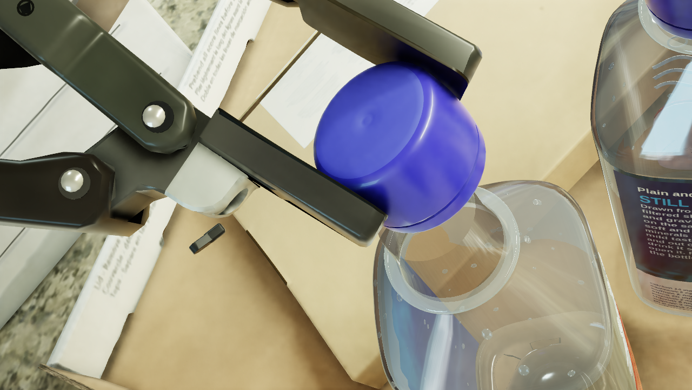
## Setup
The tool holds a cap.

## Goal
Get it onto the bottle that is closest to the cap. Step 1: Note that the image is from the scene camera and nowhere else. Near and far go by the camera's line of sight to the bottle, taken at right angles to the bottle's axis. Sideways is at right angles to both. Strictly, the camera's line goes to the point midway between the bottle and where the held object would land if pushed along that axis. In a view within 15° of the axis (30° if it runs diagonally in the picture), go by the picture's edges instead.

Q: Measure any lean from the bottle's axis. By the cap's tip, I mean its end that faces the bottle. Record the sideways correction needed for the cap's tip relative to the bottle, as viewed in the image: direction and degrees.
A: Left, 10°

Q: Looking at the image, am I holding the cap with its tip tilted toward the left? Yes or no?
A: No

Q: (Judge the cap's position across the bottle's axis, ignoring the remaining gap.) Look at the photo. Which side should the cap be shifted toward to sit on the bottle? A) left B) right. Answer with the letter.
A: A

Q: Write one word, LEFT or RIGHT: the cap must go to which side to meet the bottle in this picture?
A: LEFT

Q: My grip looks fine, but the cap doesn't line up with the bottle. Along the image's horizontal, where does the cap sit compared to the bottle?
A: To the right of it.

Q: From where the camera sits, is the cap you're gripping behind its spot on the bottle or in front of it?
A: Behind

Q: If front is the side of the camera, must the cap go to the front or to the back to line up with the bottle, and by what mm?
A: To the front, 3.5 mm.

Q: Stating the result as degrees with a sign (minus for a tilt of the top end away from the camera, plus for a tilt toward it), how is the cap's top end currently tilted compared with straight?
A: -7°

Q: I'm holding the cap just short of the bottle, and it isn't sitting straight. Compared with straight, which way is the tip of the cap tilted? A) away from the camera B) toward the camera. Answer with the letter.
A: B

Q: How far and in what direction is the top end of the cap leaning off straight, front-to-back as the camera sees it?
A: 7° away from the camera
